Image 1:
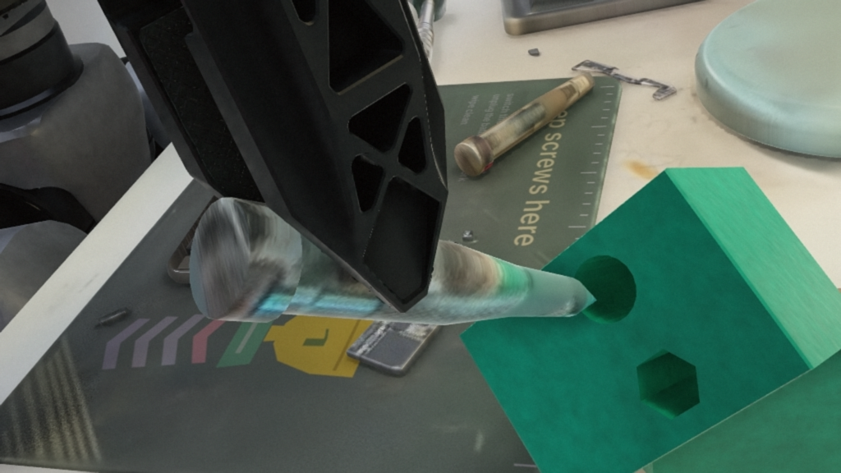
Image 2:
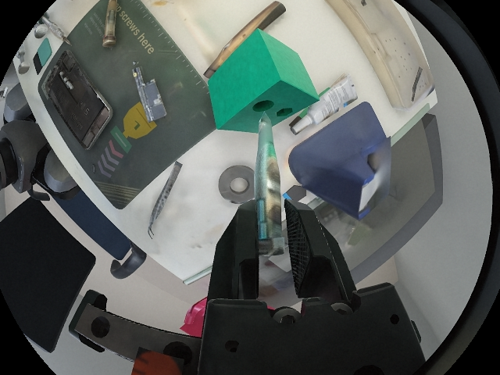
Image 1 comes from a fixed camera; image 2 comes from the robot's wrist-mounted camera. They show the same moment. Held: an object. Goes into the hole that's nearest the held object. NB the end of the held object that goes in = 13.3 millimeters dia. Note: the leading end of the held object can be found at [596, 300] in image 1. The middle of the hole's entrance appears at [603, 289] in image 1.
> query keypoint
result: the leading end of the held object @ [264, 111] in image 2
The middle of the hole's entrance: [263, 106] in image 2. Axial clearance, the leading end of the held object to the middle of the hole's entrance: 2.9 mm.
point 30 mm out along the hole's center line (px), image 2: [275, 147]

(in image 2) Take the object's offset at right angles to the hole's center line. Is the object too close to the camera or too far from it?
Too far

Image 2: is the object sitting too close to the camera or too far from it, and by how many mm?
too far from the camera, 1.9 mm
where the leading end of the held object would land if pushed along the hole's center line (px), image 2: [263, 107]
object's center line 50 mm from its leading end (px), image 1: [420, 280]
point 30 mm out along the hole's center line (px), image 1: [532, 307]
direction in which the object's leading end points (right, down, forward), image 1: [0.75, 0.12, 0.65]

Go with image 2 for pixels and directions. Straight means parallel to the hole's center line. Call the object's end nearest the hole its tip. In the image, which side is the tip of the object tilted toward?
Right

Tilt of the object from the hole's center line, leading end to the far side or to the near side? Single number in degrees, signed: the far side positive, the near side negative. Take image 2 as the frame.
10.3
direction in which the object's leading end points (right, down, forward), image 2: [-0.01, -0.98, 0.22]
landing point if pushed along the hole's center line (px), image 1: [603, 298]

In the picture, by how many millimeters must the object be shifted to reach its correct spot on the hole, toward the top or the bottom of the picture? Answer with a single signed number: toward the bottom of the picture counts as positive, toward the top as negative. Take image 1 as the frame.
-1.8 mm

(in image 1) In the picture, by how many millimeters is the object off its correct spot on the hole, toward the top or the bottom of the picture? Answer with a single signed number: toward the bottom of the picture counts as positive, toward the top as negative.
+1.8 mm

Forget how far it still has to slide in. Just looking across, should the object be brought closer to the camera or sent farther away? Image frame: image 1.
closer

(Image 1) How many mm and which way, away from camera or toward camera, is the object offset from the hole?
0.8 mm away from the camera.
